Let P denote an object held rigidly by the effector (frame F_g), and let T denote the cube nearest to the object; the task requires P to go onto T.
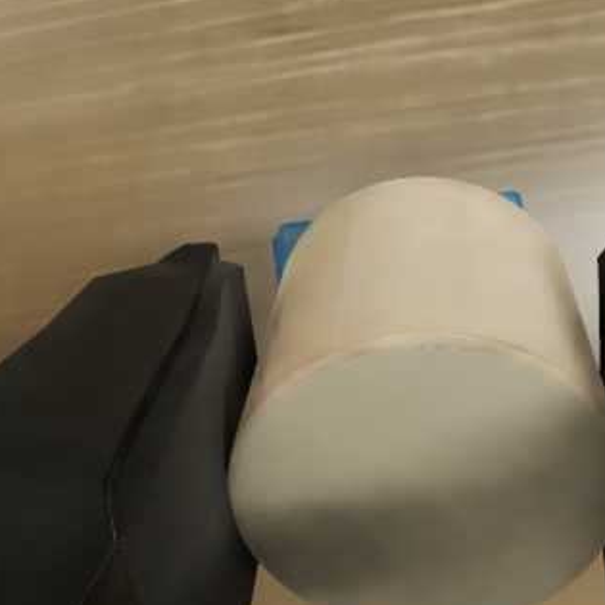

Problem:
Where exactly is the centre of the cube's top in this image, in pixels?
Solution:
(414, 327)

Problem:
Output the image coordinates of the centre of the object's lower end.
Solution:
(425, 311)

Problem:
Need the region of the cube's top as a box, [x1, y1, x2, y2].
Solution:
[273, 188, 552, 462]

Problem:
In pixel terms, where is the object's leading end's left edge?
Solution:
(279, 307)

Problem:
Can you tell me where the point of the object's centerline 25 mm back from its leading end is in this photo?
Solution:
(424, 473)

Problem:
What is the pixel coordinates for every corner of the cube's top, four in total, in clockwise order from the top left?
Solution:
(273, 221), (522, 188), (552, 428), (305, 462)

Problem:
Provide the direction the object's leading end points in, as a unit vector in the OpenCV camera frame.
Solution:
[0.10, -0.35, 0.93]

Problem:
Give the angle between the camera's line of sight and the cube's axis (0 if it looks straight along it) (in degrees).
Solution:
6°

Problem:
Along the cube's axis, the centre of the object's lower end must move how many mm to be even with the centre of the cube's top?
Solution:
Can't tell exactly from nearly end-on: about 7 to 18 mm. A side view would settle it.

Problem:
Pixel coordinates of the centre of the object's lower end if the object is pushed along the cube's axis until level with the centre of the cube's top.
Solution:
(418, 304)

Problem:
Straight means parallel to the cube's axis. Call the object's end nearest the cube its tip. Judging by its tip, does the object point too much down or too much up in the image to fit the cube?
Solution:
up

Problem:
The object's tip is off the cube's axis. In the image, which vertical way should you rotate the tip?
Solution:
Down

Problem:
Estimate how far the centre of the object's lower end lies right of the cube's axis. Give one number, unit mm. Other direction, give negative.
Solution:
0.4

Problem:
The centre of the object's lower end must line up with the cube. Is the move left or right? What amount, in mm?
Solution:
Left, 0.4 mm

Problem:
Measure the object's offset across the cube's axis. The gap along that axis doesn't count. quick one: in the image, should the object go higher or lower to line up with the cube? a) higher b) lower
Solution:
b

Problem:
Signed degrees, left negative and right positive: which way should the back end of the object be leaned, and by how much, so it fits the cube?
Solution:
+3°

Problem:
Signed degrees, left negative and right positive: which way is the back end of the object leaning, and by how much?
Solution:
-3°
